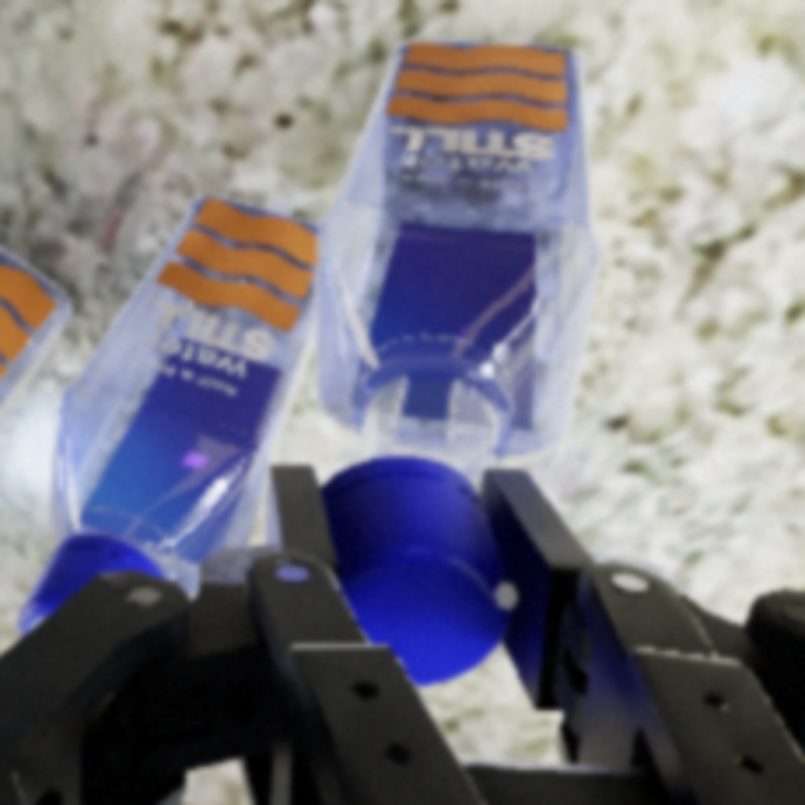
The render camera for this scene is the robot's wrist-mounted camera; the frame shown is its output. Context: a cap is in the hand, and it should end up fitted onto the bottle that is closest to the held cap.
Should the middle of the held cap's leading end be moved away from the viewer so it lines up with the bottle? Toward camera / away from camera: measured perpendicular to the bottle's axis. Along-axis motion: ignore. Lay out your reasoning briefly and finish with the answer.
Leading end at (392, 527), bottle at (421, 492)
Gap along the axis ≈ 12.9 mm
Pushed straight on, it lands at (402, 478)
Its miss has a component of 9.7 px toward the viewer
Scale that way ≈ 4.09 px/mm
Offset = 9.7 / 4.09 = 2.4 mm
So: Yes
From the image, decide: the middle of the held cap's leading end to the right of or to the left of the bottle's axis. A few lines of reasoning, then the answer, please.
Leading end at (392, 527), bottle at (421, 492)
Gap along the axis ≈ 12.9 mm
Pushed straight on, it lands at (402, 478)
Its miss has a component of 21.0 px to the left
Scale that way ≈ 5.6 px/mm
Offset = 21.0 / 5.6 = 3.8 mm
So: Left
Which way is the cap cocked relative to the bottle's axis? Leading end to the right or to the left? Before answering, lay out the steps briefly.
Leading end at (392, 527)
20 mm back along its center line: (410, 617)
If it were straight, that would be at (376, 617)
The difference has a component of 33.8 px to the right
At about 6.62 px/mm, that's 33.8 / 6.62 = 5.1 mm
Its tail end leans asin(5.1 / 20) = 15° that way, so its leading end points to the left
So: Left
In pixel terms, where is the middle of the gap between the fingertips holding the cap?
(390, 525)
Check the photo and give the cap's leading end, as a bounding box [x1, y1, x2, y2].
[301, 455, 485, 592]
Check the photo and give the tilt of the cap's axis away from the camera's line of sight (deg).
44
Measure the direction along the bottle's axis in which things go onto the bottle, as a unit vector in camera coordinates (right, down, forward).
[0.27, -0.53, 0.80]
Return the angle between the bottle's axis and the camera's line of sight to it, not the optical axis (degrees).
42
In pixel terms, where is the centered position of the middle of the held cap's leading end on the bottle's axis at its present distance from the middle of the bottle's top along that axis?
(413, 542)
